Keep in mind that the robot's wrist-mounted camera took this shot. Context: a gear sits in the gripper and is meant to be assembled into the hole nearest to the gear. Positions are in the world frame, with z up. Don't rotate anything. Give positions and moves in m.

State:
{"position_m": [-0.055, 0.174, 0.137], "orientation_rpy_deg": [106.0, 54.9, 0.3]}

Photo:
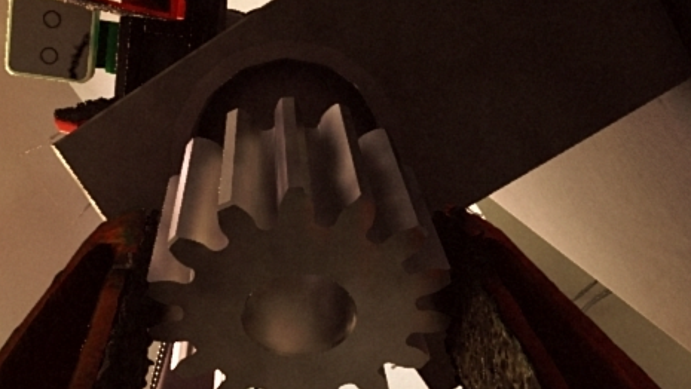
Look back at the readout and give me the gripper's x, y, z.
[-0.055, 0.174, 0.137]
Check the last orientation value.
[106.0, 54.9, 0.3]
